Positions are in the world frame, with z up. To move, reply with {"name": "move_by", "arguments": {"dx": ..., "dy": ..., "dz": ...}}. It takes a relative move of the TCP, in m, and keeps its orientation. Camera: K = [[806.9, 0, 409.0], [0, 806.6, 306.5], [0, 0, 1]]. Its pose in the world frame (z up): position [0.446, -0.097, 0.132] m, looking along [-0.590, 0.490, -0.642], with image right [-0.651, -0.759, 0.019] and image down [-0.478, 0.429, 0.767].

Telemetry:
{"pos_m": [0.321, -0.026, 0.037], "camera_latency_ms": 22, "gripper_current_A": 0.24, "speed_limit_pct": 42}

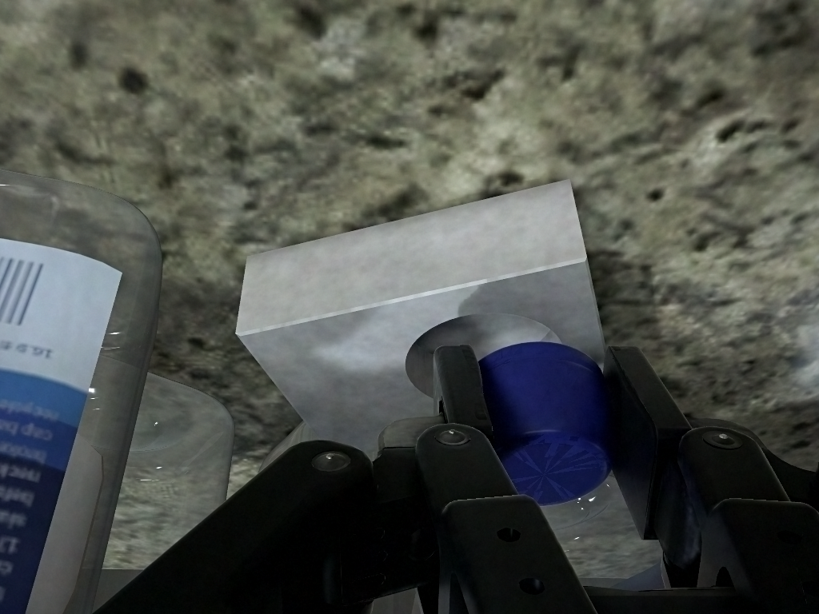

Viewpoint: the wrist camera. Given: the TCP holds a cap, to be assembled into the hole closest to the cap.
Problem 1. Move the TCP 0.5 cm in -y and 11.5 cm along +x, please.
{"name": "move_by", "arguments": {"dx": 0.115, "dy": -0.005, "dz": 0.000}}
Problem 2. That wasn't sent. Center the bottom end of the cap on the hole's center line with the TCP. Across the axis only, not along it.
{"name": "move_by", "arguments": {"dx": 0.000, "dy": 0.011, "dz": 0.000}}
